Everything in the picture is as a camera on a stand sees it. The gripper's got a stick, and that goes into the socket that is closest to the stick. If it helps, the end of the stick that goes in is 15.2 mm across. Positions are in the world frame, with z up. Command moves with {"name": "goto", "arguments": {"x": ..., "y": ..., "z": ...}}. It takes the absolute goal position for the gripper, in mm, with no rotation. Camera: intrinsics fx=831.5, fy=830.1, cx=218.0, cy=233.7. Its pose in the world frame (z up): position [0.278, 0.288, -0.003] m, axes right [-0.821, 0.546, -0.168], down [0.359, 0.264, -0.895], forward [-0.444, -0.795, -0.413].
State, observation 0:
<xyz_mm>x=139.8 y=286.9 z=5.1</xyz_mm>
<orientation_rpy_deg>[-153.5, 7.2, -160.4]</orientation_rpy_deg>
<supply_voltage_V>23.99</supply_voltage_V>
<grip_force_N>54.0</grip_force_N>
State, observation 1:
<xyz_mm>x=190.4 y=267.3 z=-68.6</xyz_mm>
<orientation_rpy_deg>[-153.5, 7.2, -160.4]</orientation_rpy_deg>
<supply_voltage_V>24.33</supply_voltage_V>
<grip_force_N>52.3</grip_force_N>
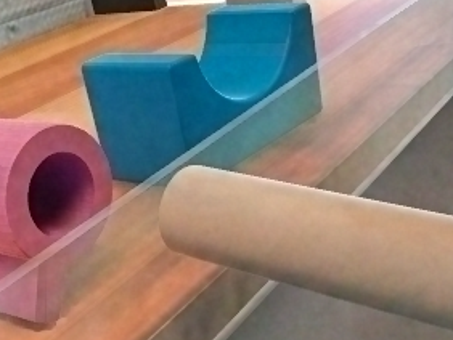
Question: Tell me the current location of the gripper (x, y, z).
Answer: x=190.4 y=267.3 z=-68.6

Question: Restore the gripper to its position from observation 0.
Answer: {"name": "goto", "arguments": {"x": 139.8, "y": 286.9, "z": 5.1}}

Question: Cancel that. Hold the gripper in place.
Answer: {"name": "goto", "arguments": {"x": 190.4, "y": 267.3, "z": -68.6}}
